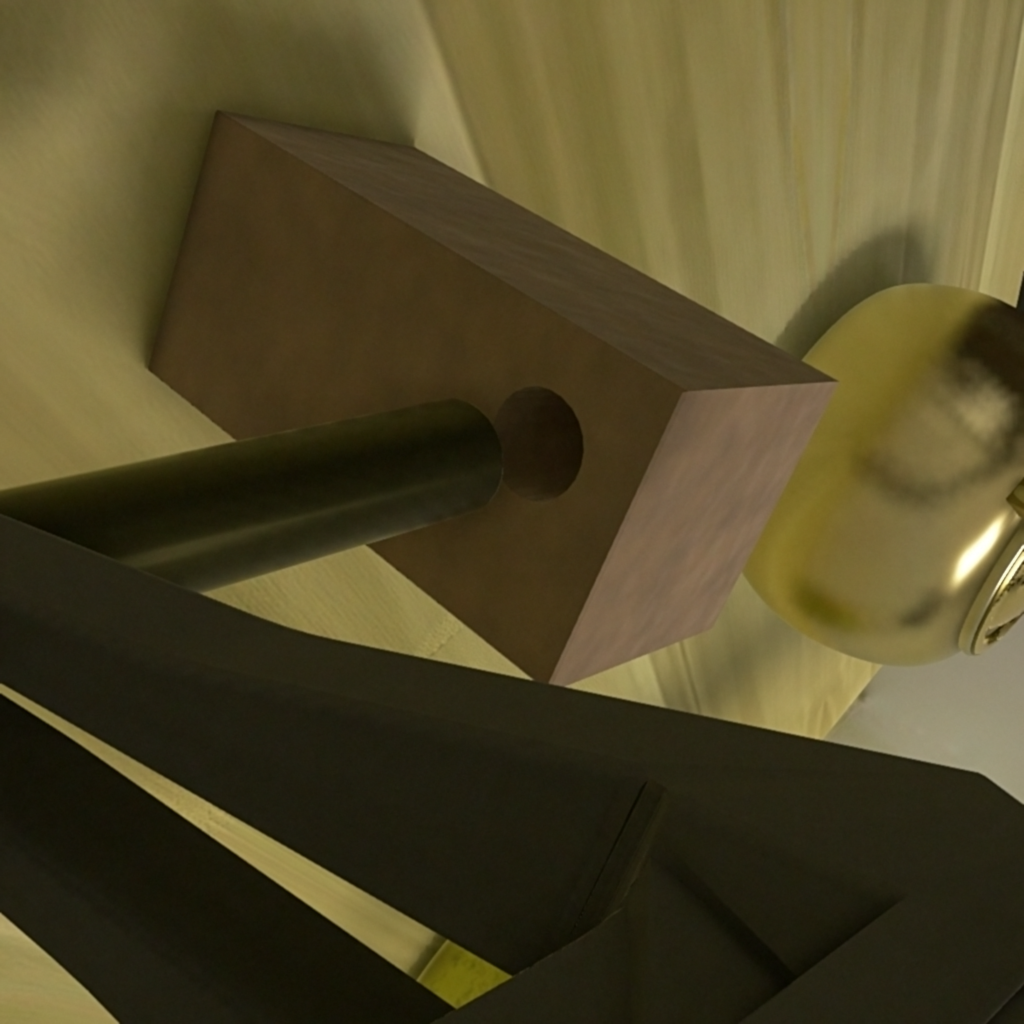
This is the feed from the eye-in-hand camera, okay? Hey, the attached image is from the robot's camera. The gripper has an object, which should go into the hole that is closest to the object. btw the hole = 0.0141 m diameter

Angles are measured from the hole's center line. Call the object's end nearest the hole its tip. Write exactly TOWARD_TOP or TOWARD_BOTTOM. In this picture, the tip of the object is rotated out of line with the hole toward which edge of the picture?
TOWARD_TOP

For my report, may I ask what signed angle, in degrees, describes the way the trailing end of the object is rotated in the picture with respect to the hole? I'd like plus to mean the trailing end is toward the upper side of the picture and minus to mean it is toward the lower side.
-6°

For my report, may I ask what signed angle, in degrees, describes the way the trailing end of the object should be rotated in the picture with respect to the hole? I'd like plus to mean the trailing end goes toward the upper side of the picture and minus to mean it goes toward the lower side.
+6°

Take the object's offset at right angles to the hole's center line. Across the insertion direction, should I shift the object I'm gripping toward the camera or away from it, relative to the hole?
I should shift it toward the camera.

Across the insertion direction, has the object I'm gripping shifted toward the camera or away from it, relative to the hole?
It has shifted away from the camera.
